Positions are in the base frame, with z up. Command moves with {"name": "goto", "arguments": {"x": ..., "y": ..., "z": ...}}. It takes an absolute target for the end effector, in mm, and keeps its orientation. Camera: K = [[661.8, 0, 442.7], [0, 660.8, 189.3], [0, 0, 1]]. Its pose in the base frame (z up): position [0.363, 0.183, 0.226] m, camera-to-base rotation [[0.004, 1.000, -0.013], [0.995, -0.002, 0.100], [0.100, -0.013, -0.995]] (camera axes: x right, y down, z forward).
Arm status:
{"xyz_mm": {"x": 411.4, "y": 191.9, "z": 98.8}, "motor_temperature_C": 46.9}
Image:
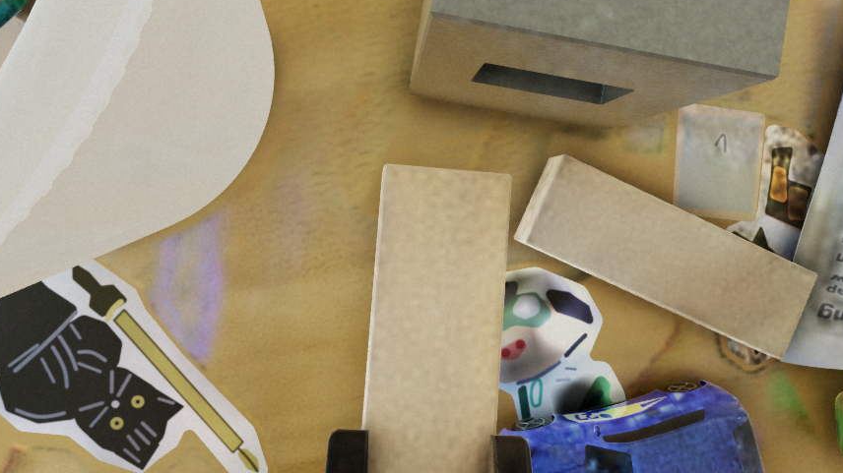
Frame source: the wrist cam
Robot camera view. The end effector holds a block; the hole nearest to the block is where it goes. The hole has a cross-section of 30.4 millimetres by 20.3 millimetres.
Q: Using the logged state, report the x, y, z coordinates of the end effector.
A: {"x": 411.4, "y": 191.9, "z": 98.8}

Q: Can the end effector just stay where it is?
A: {"name": "goto", "arguments": {"x": 411.4, "y": 191.9, "z": 98.8}}

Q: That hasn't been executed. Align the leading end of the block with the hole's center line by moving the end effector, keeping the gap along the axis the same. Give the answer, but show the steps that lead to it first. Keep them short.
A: Now at {"x": 411.4, "y": 191.9, "z": 98.8}
Move by {"x": 3.1, "y": 18.6, "z": -3.2}
x: 411.4 + 3.1 = 414.5
y: 191.9 + 18.6 = 210.5
z: 98.8 - 3.2 = 95.6
=> {"name": "goto", "arguments": {"x": 414.5, "y": 210.5, "z": 95.6}}
